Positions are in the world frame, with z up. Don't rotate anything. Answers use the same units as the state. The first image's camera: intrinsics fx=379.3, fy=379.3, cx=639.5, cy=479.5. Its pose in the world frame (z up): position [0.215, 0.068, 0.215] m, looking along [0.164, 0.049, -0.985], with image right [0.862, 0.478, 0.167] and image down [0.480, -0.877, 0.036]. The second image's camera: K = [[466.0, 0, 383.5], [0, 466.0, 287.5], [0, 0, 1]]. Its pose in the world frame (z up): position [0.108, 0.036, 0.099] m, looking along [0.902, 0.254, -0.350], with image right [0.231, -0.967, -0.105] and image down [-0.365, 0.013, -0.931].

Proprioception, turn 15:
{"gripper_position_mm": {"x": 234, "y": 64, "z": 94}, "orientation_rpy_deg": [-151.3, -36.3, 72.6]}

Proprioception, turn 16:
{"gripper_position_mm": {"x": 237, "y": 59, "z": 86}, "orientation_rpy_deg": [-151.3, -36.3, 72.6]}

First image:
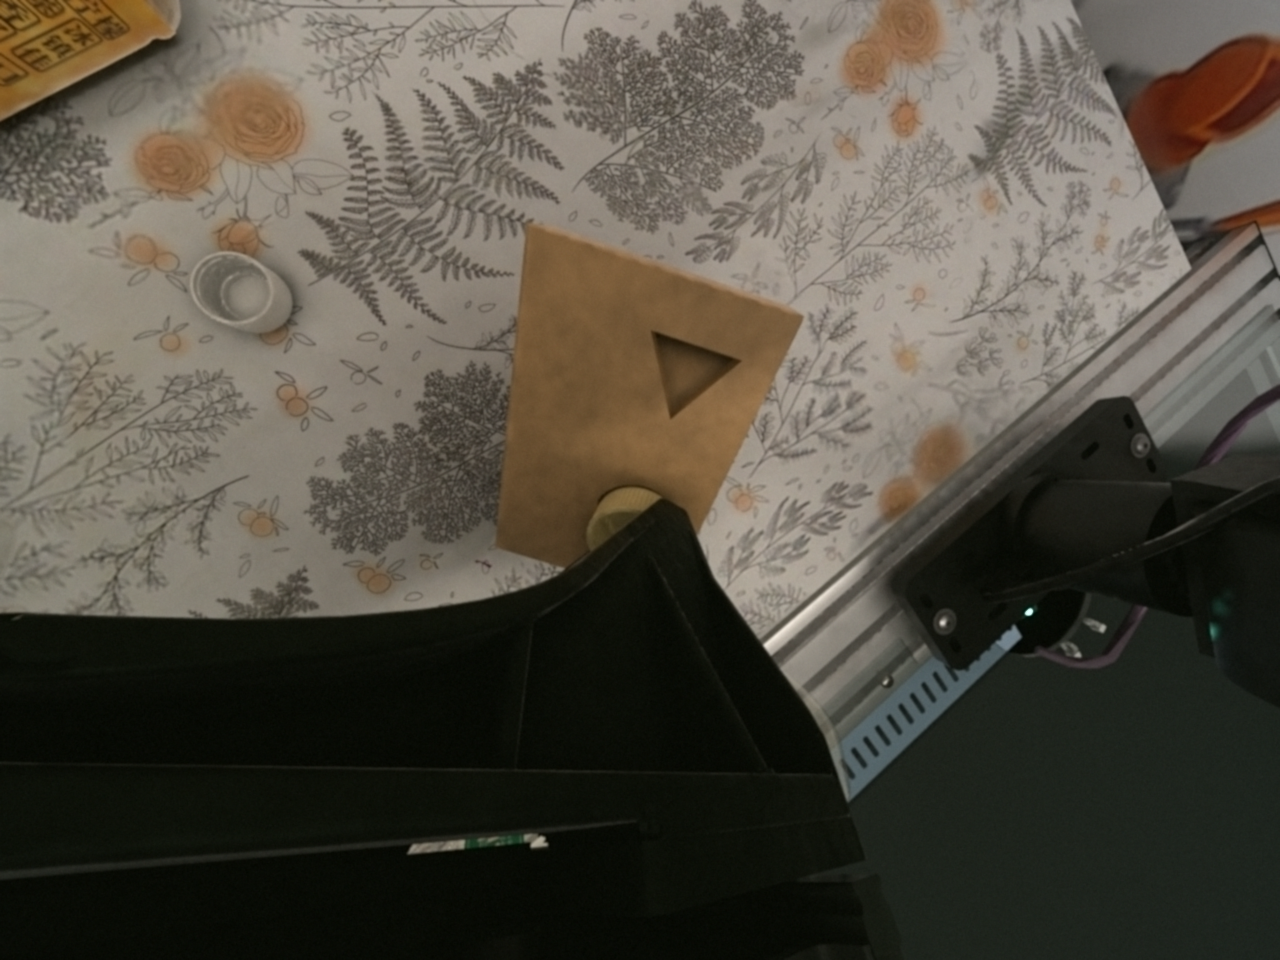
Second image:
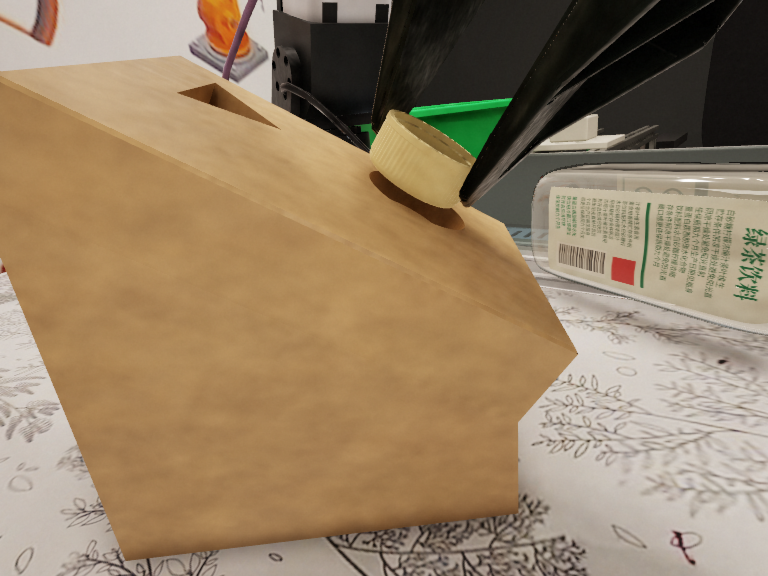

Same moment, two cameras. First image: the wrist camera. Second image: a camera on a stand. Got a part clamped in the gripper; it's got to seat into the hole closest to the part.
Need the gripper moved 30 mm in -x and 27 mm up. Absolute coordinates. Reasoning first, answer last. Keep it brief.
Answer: Now at {"x": 237, "y": 59, "z": 86}
Move by {"x": -30, "y": 0, "z": 27}
x: 237 - 30 = 207
y: 59 + 0 = 59
z: 86 + 27 = 113
Final answer: {"x": 207, "y": 59, "z": 113}
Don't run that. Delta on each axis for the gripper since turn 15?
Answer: {"x": 3, "y": -5, "z": -8}
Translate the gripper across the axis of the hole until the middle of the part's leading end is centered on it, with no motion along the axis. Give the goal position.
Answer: {"x": 237, "y": 56, "z": 84}
